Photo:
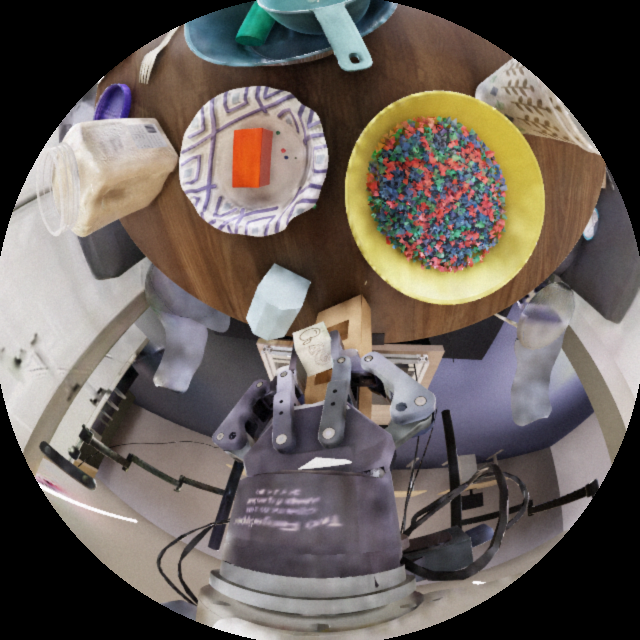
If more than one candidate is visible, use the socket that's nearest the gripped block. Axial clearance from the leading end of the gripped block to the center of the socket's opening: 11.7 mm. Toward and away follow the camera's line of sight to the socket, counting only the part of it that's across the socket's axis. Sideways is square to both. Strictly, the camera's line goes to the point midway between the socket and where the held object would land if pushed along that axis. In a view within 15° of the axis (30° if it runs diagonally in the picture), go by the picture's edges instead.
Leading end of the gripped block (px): [321, 361]
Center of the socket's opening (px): [330, 368]
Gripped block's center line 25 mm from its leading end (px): [311, 339]
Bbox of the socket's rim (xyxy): [313, 351, 346, 385]
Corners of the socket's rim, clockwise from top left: [318, 360], [346, 351], [343, 378], [313, 385]
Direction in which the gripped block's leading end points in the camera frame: [0.32, 0.83, 0.46]
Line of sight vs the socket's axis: 51°
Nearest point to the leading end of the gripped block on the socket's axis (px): [323, 360]
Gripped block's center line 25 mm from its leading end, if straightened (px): [305, 343]
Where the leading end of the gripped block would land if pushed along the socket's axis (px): [328, 368]
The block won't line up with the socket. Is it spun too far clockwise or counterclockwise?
It's spun 23° too far counterclockwise.
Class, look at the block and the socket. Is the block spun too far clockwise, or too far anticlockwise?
anticlockwise
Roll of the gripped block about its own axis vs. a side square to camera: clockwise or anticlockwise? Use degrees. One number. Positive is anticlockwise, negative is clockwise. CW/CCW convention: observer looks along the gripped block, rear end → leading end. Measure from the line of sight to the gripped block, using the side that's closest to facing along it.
-4
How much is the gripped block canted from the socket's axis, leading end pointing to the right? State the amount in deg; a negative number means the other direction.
-15
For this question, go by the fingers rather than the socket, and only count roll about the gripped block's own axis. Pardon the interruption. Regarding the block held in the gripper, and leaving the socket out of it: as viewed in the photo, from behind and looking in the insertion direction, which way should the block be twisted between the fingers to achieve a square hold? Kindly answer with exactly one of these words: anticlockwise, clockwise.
clockwise
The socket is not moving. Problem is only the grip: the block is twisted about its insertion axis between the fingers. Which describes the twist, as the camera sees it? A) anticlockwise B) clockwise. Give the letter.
A
